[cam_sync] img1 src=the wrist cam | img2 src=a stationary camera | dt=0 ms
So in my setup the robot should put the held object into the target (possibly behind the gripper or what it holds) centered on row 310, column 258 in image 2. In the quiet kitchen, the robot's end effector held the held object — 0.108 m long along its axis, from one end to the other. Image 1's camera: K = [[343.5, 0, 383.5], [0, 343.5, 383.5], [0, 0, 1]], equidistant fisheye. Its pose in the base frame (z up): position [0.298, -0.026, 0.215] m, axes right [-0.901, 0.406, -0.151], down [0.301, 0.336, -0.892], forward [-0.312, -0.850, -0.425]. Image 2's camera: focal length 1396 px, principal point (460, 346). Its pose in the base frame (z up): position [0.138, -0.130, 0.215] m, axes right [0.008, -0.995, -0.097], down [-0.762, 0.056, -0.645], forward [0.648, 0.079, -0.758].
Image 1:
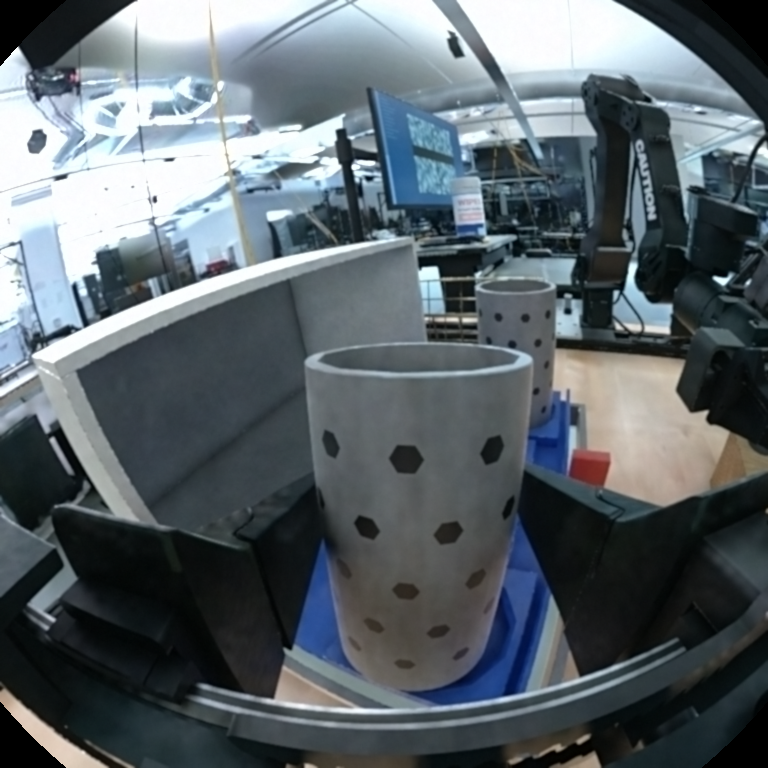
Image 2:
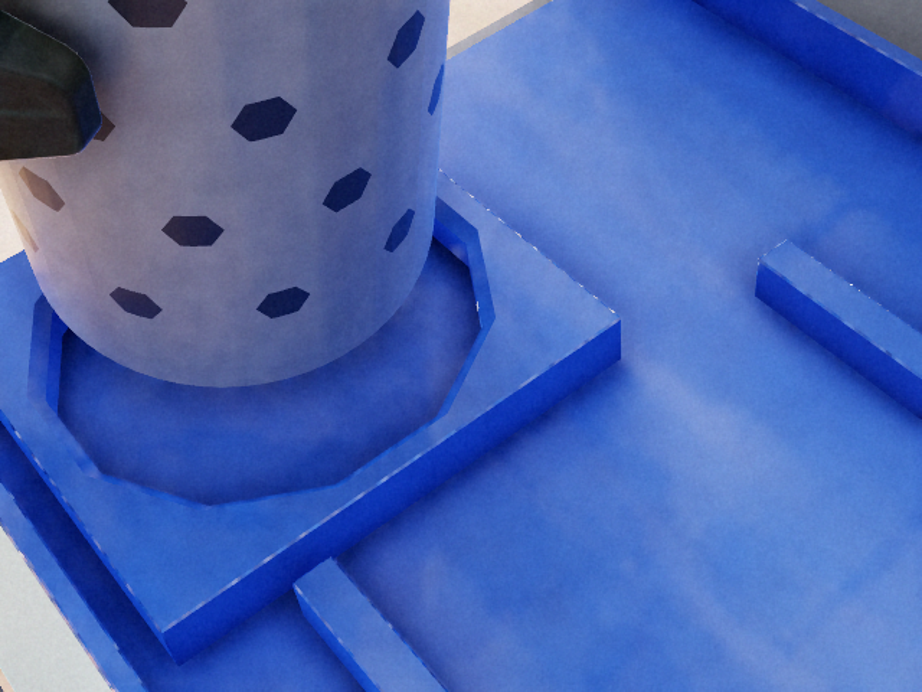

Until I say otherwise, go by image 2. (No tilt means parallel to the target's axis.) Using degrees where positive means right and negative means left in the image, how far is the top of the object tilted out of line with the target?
5°

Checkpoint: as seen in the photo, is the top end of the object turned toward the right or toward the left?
right

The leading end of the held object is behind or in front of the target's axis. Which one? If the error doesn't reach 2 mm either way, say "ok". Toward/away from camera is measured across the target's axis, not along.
behind

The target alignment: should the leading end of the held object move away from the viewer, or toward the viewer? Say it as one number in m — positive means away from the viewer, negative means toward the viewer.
-0.012

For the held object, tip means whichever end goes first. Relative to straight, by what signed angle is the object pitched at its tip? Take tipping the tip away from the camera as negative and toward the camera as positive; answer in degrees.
-14°

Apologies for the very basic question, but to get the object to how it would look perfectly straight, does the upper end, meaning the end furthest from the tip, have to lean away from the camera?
Yes
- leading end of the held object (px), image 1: (414, 630)
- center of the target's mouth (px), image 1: (437, 620)
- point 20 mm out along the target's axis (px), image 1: (435, 600)
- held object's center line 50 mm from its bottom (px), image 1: (417, 539)
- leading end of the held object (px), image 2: (232, 208)
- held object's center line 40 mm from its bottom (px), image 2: (204, 17)
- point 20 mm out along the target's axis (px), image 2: (227, 210)
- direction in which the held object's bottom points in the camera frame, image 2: [-0.06, 0.48, 0.88]
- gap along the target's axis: 0.009 m
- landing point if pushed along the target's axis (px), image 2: (246, 252)
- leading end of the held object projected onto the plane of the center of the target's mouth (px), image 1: (416, 638)
